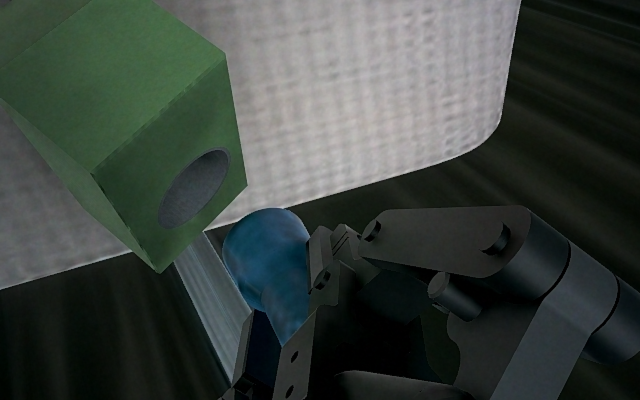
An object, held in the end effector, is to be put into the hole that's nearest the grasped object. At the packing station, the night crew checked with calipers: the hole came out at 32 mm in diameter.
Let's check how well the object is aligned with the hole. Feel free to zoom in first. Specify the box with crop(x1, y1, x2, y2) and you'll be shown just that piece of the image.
crop(120, 80, 420, 380)
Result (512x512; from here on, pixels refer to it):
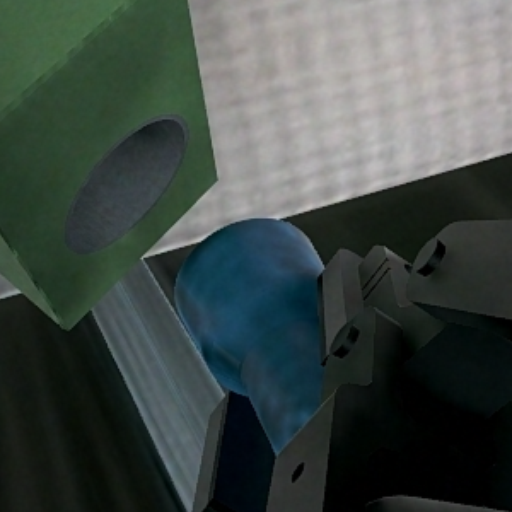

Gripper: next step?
Swing the object's back end 14 deg up in the image and 36 deg away from the camera, pivoting on its leading end. Then guide it straight in.
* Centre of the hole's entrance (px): (129, 185)
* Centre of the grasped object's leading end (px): (246, 280)
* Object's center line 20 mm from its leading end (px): (281, 344)
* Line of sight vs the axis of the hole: 66 deg
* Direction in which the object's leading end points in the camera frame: [-0.38, -0.52, 0.76]
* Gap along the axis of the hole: 31.7 mm
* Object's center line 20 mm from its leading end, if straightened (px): (325, 343)
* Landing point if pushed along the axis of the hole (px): (129, 185)
